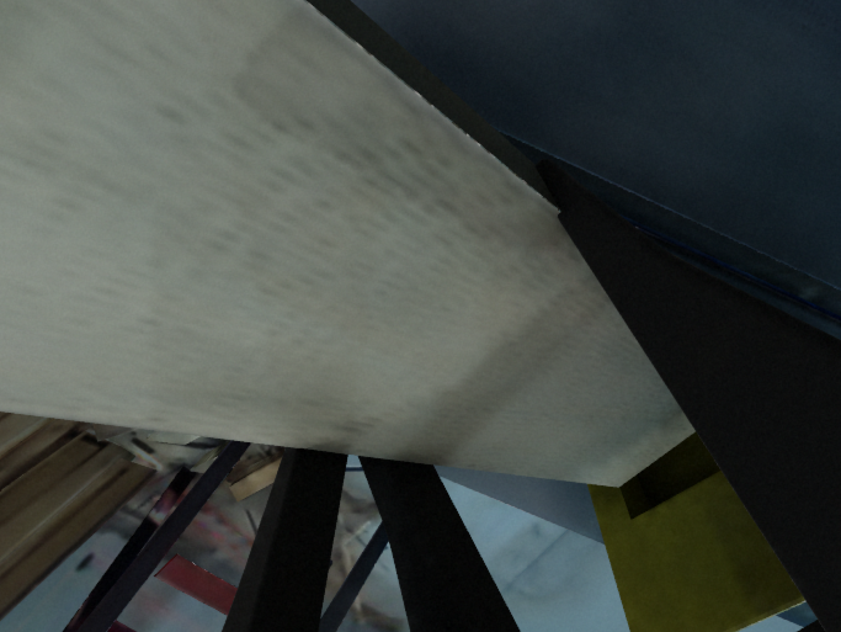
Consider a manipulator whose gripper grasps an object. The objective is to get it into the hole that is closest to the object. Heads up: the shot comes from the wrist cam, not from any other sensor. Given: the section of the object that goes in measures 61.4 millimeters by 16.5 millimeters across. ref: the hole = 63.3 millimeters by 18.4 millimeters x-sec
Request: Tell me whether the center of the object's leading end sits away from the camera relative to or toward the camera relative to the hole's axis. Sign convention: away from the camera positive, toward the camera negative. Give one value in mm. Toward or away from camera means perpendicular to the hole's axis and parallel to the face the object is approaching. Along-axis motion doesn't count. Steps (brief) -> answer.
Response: Leading end at (675, 410), hole at (695, 443)
Gap along the axis ≈ 5.1 mm
Pushed straight in, it lands at (681, 413)
Its miss has a component of 19.4 px away from the camera
Scale that way ≈ 3.11 px/mm
Offset = 19.4 / 3.11 = 6.2 mm
Answer: 6.2

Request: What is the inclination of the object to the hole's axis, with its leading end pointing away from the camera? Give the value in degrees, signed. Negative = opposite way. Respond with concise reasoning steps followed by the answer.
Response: If it were straight, the object would be seen about 24° from end-on
It's seen about 23° from end-on
Its tail end leans 24 - 23 = 1° toward the camera, so its leading end points away from the camera
Answer: 1

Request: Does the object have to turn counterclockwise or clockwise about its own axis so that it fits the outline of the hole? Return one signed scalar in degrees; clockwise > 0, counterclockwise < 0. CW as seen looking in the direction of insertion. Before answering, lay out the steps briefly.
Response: Across its leading end, its midline runs from (608, 461) to (747, 356)
Matched to the hole, that would run from (605, 453) to (752, 363)
So it's rolled about 5° counterclockwise
Answer: 5

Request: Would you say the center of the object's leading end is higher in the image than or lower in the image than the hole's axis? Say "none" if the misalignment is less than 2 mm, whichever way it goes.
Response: higher

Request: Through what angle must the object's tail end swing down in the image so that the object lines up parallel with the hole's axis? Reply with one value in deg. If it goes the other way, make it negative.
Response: -1
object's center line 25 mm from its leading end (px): (642, 396)
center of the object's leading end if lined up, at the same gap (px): (689, 440)
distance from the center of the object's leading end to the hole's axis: 9.2 mm
